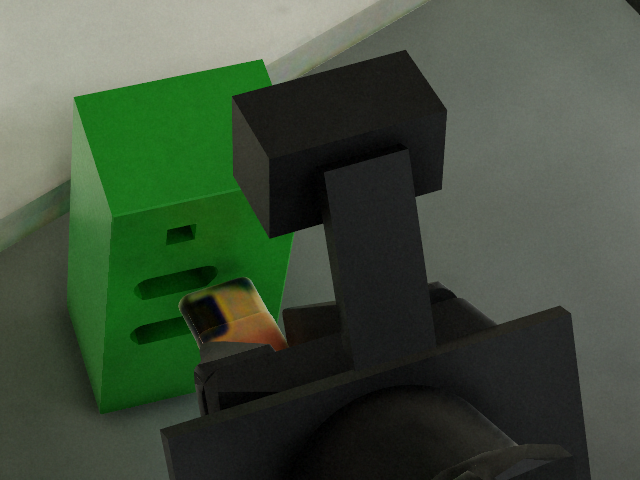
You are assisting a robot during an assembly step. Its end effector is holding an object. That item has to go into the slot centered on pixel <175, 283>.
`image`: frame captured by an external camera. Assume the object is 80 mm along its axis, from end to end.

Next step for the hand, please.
Tilt the object's back end 8° left and 9° away from the camera, pivoting on its leading end. Shift the object 9.1 mm left. Then slide it straight in.

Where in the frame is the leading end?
(214,294)

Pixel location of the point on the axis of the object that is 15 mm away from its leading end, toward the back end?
(235,332)

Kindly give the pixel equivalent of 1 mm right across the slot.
3.6

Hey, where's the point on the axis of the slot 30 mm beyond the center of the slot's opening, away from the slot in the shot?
(206,373)

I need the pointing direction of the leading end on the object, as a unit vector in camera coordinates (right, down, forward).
[-0.41, -0.70, 0.59]

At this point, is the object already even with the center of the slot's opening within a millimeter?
no

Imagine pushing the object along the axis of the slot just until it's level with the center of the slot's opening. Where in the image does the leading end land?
(206,272)

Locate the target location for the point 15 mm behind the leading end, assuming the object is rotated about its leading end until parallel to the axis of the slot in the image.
(229,339)
